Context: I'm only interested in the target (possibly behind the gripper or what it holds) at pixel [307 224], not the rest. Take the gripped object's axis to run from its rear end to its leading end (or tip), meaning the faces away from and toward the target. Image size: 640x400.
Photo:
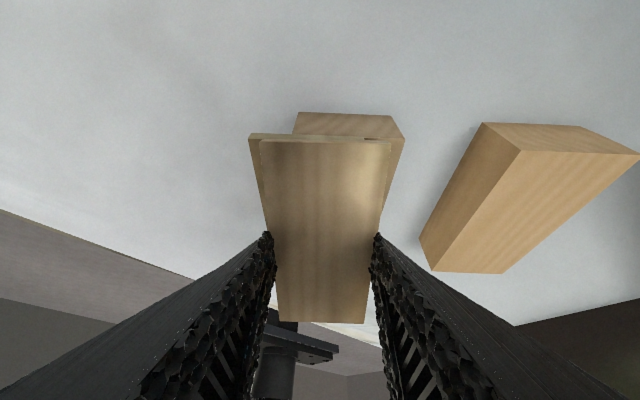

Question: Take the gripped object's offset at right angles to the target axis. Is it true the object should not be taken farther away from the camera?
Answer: No

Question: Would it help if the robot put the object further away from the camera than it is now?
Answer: Yes

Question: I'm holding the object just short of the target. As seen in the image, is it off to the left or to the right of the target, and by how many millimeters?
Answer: To the right, 8.5 mm

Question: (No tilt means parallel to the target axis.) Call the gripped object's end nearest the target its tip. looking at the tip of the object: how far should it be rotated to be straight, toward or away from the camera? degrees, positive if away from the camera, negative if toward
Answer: -16.2°

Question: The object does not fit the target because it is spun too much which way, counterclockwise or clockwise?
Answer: counterclockwise

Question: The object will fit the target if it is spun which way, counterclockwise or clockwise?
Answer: clockwise

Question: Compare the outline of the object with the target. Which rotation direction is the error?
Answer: Counterclockwise
